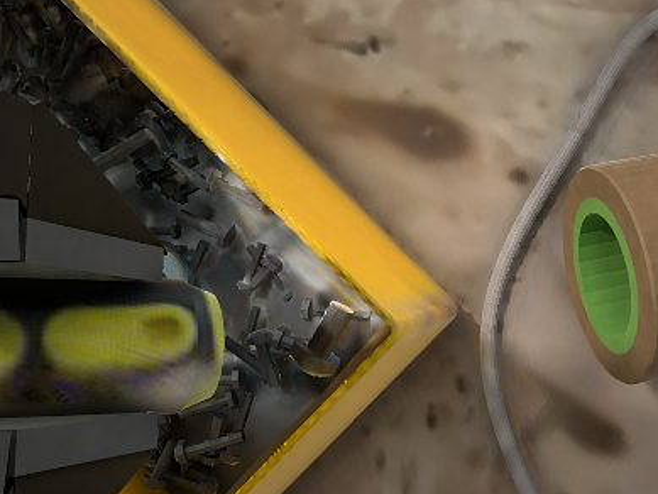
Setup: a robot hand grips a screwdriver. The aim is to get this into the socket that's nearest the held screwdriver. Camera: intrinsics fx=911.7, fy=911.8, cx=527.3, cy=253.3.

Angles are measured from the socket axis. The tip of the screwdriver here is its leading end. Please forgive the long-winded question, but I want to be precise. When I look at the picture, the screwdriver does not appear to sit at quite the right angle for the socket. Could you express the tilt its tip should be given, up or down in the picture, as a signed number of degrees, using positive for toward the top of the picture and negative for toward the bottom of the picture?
+11°
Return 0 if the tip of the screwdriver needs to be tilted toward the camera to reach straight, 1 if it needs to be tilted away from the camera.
0
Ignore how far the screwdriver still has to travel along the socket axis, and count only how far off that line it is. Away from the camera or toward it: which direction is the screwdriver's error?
Away from the camera.
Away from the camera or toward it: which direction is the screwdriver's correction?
Toward the camera.
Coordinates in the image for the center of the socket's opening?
(603, 276)
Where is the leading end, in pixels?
(216, 345)
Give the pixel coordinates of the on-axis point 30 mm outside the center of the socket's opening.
(461, 306)
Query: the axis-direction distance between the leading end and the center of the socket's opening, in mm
75.5 mm
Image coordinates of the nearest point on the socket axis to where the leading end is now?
(217, 357)
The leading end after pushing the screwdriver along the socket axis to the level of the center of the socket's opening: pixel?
(595, 266)
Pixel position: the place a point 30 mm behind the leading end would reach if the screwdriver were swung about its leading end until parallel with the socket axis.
(35, 382)
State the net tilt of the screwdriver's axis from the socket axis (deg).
23°
